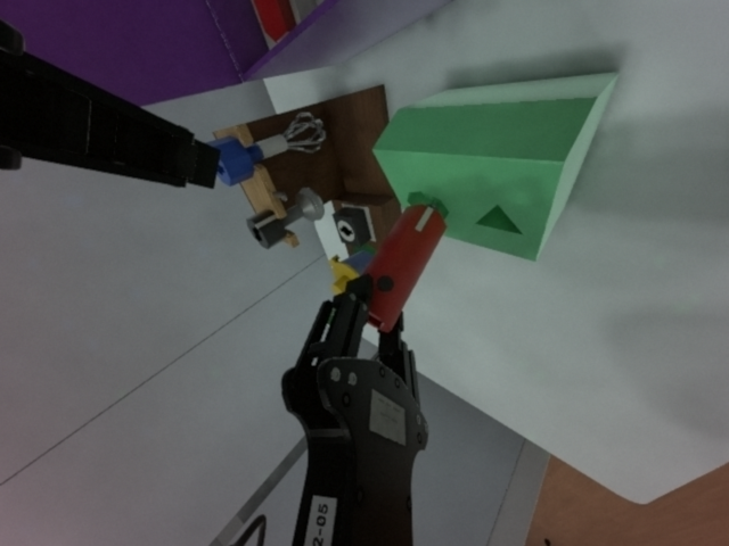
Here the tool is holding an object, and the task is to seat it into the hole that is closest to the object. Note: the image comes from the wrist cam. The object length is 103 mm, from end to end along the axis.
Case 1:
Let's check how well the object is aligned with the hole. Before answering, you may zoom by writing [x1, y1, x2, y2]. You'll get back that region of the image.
[360, 140, 570, 350]
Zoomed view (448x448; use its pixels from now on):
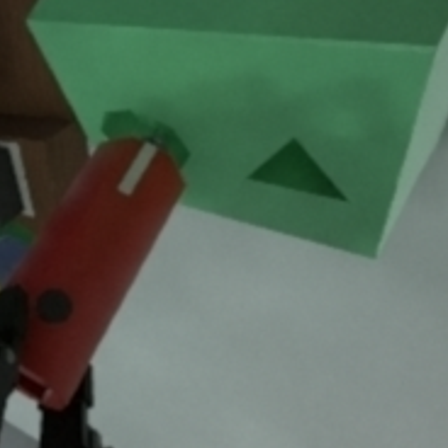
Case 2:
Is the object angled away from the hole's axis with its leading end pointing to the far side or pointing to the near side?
far side
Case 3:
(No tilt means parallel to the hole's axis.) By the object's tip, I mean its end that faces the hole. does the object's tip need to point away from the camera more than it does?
no
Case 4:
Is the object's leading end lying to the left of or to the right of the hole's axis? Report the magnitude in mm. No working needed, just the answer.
right, 4.4 mm
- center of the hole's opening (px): (143, 141)
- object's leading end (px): (154, 145)
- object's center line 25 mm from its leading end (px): (125, 193)
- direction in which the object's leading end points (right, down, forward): [0.51, -0.78, 0.35]
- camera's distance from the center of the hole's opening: 21.1 cm
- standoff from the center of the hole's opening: 2.3 mm
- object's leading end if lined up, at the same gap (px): (140, 146)
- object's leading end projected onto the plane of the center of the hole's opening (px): (157, 140)
